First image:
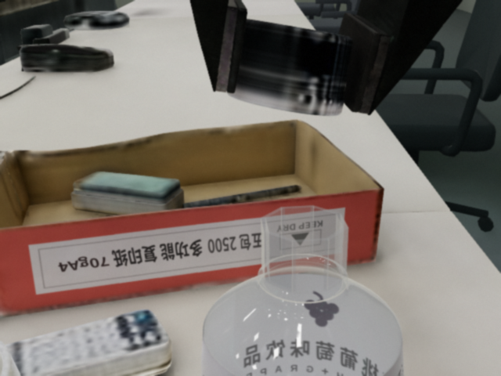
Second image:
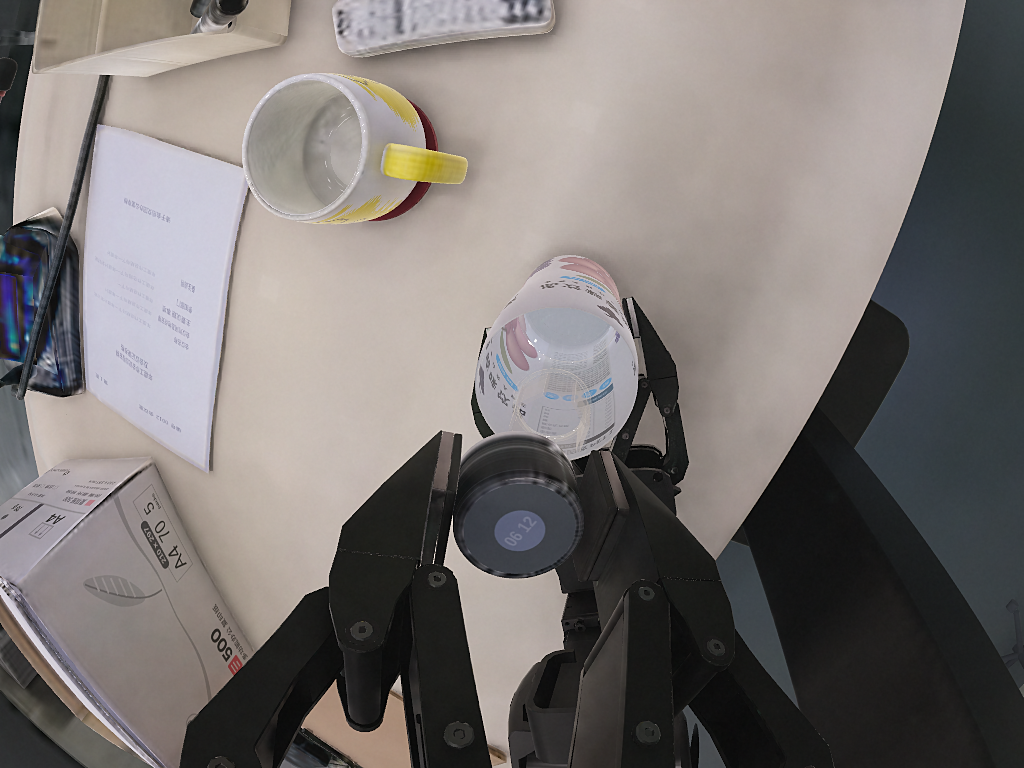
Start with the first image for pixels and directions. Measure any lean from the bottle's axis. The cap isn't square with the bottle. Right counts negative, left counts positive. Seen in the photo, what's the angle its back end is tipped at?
-10°
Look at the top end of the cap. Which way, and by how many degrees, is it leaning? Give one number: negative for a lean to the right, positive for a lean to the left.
-10°
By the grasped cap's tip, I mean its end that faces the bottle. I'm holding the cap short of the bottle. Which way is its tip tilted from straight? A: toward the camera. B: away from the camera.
A
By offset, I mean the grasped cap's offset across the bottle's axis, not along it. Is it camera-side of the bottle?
Yes.
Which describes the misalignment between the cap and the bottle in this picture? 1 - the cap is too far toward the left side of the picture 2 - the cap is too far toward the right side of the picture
1
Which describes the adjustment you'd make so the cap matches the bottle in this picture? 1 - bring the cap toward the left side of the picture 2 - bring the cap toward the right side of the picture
2
